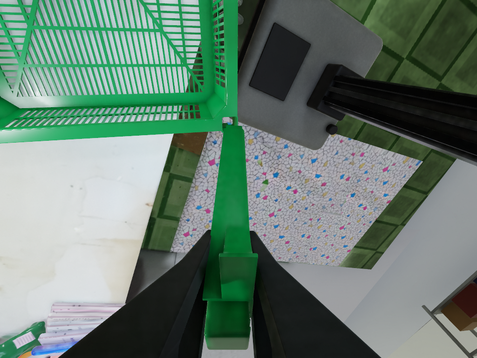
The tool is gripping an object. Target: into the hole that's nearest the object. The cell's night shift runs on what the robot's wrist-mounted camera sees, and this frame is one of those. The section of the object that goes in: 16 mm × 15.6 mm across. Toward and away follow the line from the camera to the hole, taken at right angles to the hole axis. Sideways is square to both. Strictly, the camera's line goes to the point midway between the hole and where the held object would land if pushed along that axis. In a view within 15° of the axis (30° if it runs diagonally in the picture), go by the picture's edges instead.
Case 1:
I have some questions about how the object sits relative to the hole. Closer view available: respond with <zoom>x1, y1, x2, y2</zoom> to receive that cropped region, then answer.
<zoom>200, 80, 300, 180</zoom>
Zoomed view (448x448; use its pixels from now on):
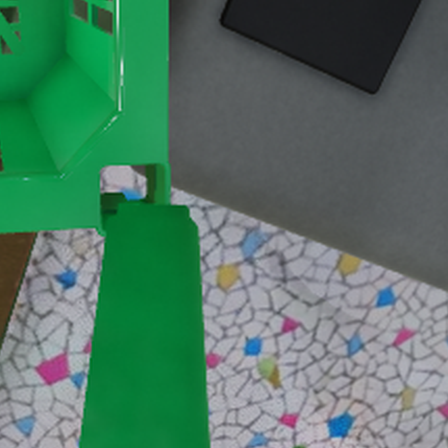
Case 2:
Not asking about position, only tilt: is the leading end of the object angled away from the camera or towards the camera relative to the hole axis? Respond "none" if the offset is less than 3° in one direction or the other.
none
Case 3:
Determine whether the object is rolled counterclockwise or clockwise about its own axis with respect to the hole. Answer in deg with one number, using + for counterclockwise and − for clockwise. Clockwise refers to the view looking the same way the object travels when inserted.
0
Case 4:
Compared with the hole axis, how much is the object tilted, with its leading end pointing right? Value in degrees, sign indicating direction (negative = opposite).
13
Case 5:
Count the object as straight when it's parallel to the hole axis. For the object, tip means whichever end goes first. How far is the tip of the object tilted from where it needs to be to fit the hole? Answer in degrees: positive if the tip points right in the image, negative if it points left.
+13°
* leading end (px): (154, 236)
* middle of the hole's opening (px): (132, 198)
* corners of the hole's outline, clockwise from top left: (99, 166), (165, 163), (165, 228), (101, 232)
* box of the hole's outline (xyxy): [99, 163, 165, 232]
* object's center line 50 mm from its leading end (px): (150, 357)
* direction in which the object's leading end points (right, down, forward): [0.00, -0.61, 0.80]
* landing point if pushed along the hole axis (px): (133, 201)
